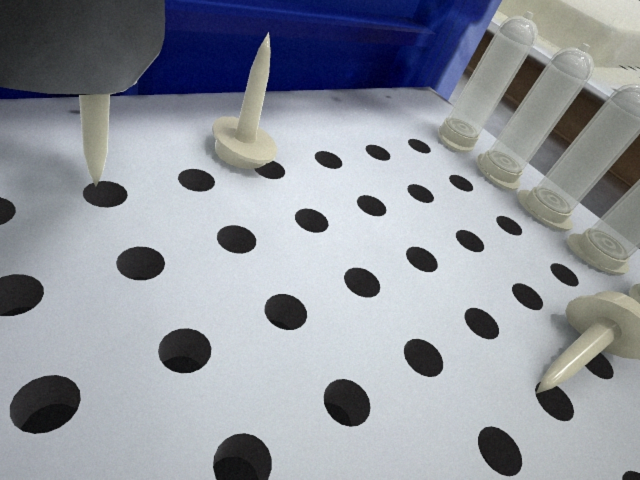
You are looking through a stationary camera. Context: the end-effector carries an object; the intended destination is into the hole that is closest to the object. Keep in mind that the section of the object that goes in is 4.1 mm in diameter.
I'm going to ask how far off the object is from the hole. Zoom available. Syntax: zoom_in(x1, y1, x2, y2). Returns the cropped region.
zoom_in(20, 80, 170, 230)
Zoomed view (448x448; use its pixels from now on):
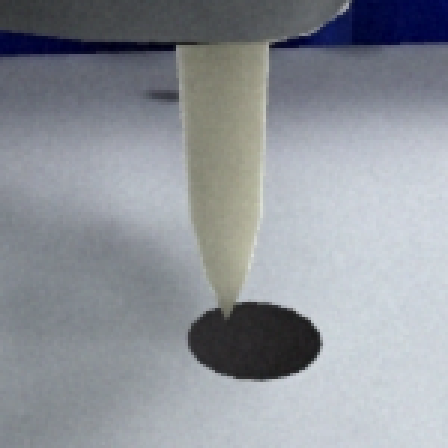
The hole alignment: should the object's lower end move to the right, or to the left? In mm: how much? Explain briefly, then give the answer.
Bottom at (227, 320), hole at (255, 340)
Gap along the axis ≈ 1.7 mm
Pushed straight in, it lands at (227, 335)
Its miss has a component of 28.1 px to the left
Scale that way ≈ 13.24 px/mm
Offset = 28.1 / 13.24 = 2.1 mm
Final answer: Right, 2.1 mm
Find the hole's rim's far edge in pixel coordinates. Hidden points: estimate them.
(254, 301)
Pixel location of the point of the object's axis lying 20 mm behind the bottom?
(223, 112)
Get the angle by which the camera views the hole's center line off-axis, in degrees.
49°
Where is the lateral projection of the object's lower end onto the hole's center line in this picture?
(255, 325)
